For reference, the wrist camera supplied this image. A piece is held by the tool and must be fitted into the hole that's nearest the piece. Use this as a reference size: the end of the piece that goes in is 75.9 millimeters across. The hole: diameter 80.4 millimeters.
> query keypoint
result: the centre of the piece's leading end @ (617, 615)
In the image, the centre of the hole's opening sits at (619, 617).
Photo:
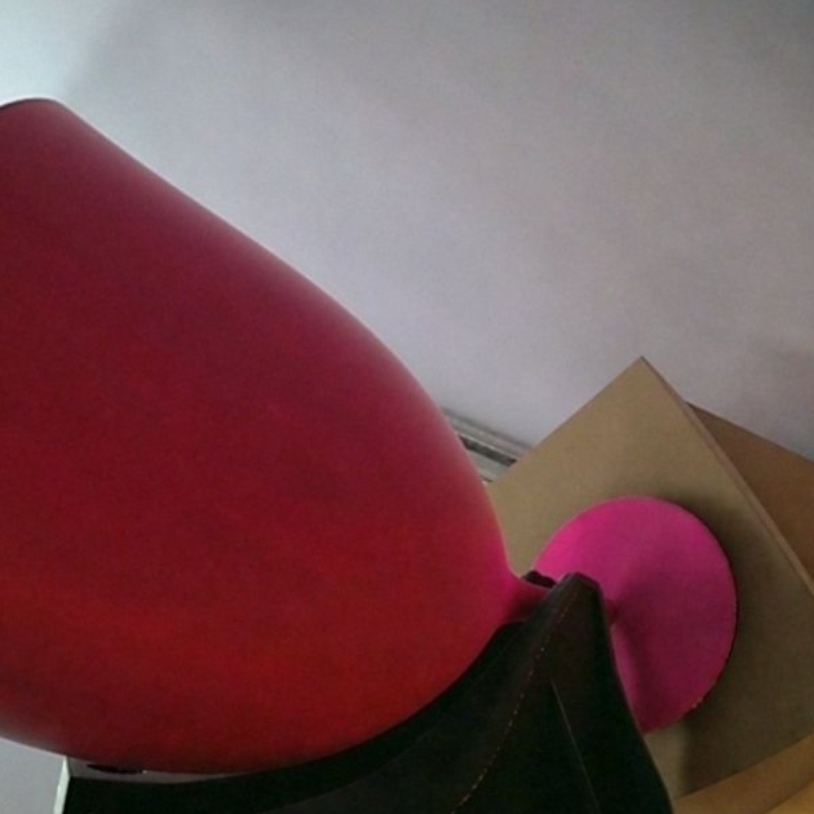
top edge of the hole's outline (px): (640, 501)
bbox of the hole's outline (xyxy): [523, 502, 738, 736]
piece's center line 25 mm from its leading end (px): (570, 609)
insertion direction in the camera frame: [0.66, 0.45, 0.60]
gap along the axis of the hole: 10 mm
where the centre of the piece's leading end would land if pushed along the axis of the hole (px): (632, 618)

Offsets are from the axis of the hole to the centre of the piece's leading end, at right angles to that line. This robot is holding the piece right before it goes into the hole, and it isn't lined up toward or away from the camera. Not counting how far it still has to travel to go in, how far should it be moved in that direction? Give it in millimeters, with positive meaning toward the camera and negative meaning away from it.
-5 mm

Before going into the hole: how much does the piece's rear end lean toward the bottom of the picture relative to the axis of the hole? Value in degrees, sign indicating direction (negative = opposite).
1

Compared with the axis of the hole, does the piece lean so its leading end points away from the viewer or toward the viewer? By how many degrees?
1° toward

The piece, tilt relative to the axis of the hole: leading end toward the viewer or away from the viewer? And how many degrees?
1° toward
